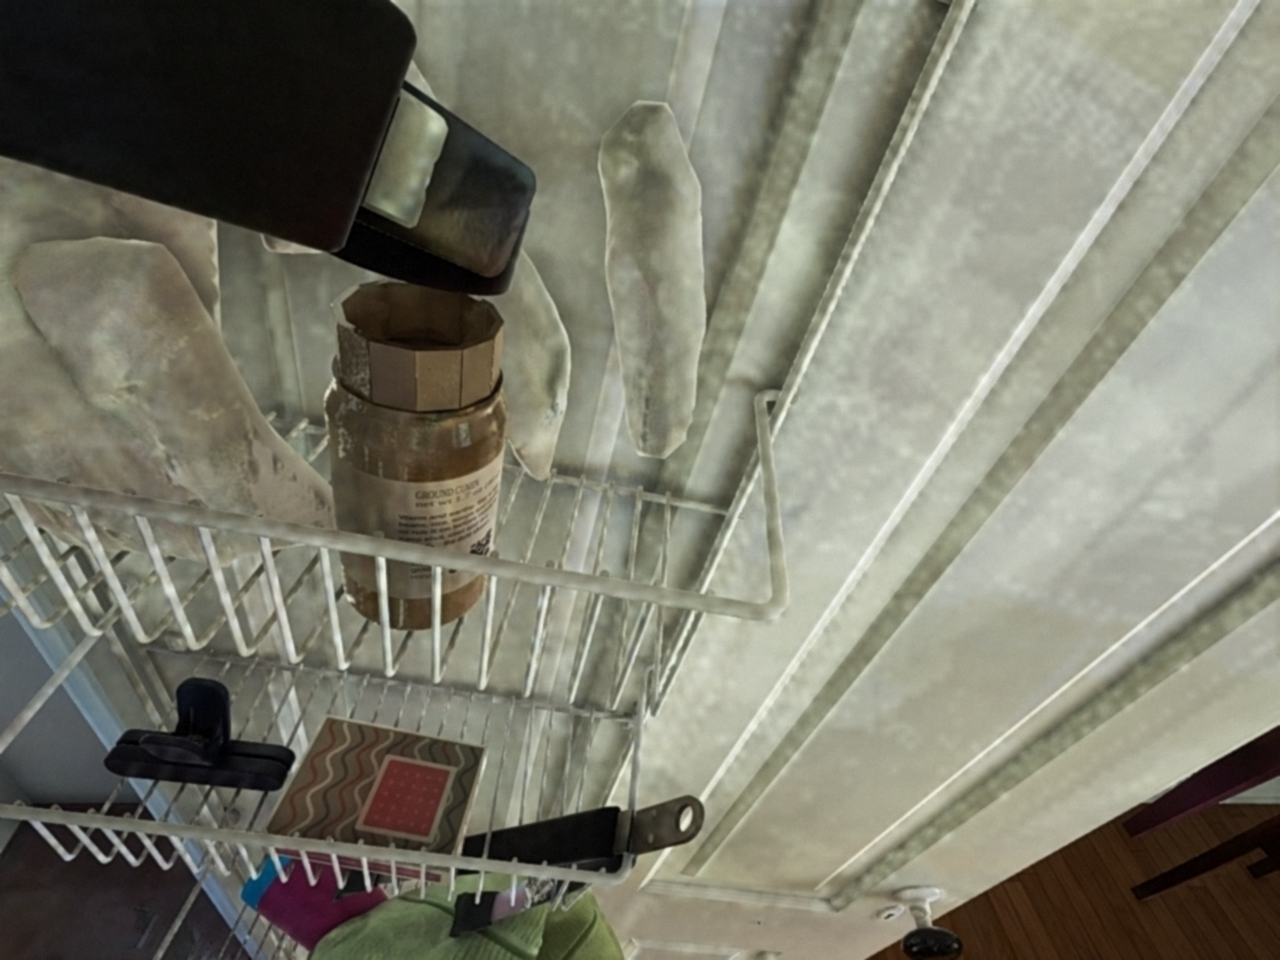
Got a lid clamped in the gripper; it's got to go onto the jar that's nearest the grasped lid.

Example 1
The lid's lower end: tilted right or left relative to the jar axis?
Left
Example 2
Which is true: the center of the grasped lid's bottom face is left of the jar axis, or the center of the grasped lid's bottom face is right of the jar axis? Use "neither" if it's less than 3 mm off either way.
neither
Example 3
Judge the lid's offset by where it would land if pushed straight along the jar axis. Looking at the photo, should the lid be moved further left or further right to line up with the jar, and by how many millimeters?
Further right, 2.0 mm
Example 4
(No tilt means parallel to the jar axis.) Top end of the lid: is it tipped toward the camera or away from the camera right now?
away
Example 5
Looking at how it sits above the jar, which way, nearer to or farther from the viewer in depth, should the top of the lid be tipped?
Toward the viewer
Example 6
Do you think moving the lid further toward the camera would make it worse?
Yes
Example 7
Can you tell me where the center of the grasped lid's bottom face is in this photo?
(411, 258)
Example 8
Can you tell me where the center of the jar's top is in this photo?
(421, 311)
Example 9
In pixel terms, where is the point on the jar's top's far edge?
(420, 278)
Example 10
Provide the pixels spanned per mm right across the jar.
4.4
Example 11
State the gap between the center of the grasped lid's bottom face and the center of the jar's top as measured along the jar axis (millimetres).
13.4 mm
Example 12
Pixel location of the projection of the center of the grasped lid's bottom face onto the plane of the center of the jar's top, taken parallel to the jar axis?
(412, 313)
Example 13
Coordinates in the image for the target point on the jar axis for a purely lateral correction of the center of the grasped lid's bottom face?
(421, 256)
